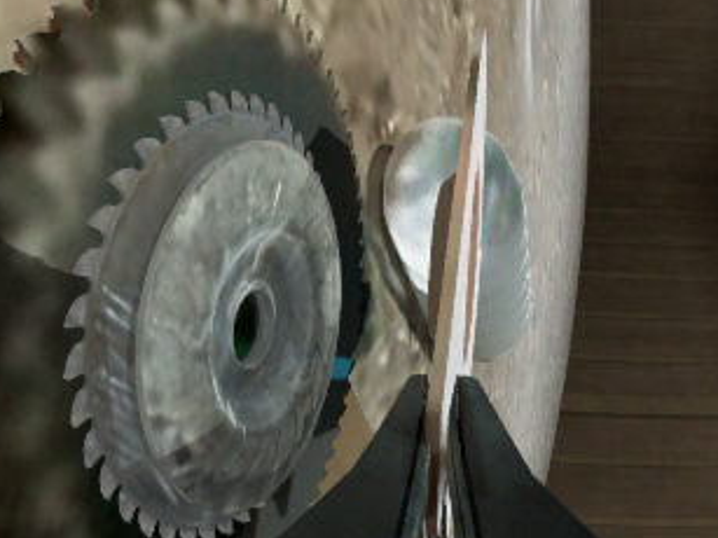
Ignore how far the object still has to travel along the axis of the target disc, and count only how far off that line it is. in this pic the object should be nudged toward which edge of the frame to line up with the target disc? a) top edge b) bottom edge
b

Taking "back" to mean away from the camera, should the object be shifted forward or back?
forward

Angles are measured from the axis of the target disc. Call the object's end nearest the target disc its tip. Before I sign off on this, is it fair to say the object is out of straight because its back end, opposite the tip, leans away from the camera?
Yes

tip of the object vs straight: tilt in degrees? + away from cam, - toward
-7.4°

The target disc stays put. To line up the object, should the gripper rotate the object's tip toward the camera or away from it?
Rotate the tip 7.4° away from the camera.
